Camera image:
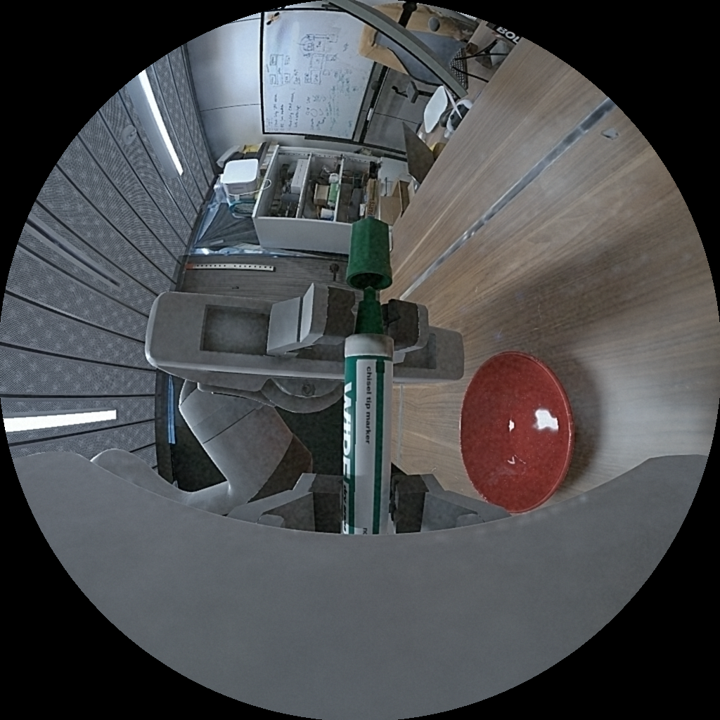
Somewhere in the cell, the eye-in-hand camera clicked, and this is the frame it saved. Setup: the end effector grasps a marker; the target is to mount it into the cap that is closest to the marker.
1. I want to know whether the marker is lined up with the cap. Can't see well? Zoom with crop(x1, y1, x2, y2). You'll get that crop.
crop(290, 250, 420, 380)
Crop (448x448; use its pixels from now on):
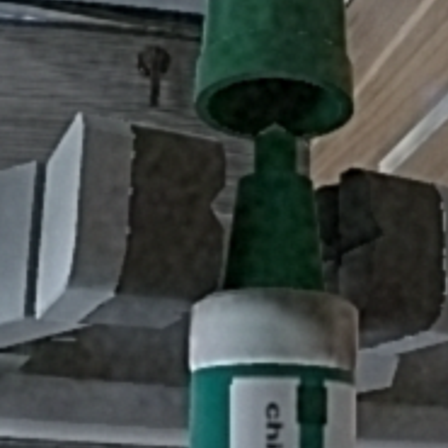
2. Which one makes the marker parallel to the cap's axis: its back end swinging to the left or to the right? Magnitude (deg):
left, 1°
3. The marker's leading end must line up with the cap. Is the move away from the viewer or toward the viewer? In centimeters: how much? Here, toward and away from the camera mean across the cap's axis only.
away, 0.23 cm
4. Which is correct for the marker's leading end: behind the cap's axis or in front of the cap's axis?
in front
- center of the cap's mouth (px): [274, 109]
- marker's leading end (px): [275, 122]
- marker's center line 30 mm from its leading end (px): [273, 404]
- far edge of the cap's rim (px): [273, 137]
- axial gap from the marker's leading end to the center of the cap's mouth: 0.28 cm
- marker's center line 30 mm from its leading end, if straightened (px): [269, 403]
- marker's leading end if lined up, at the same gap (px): [273, 131]
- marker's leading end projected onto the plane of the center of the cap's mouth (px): [276, 100]
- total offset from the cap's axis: 0.23 cm
